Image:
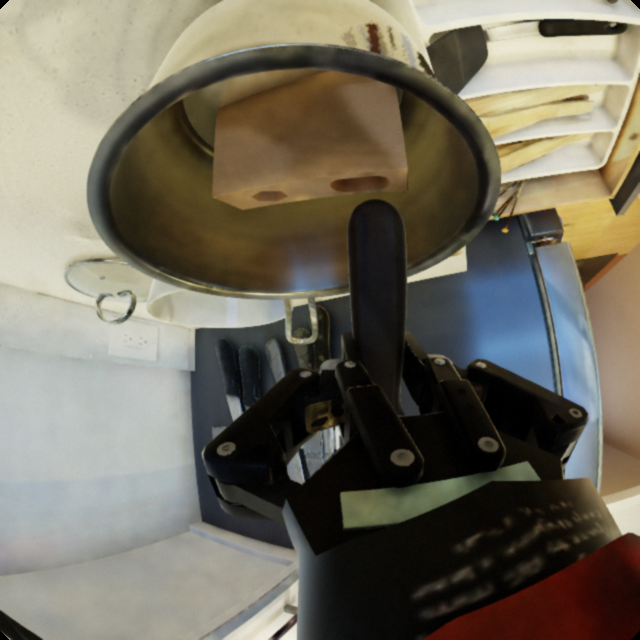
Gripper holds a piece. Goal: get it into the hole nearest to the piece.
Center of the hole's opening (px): (360, 184)
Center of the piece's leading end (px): (374, 199)
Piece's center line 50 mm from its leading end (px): (378, 295)
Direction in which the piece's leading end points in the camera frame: [-0.05, -0.98, -0.17]
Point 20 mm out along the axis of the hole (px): (362, 221)
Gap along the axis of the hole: 8 mm
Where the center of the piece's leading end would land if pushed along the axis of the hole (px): (373, 184)
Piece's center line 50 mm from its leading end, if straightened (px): (379, 295)
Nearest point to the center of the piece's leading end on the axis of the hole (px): (361, 199)
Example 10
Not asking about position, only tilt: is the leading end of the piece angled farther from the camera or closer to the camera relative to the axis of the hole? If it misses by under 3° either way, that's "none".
Closer
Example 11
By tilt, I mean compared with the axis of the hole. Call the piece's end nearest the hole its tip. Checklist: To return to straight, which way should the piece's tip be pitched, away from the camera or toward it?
The tip should be pitched 4° away from the camera.
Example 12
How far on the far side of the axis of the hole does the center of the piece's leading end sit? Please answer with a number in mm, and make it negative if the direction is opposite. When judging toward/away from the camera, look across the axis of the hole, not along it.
2
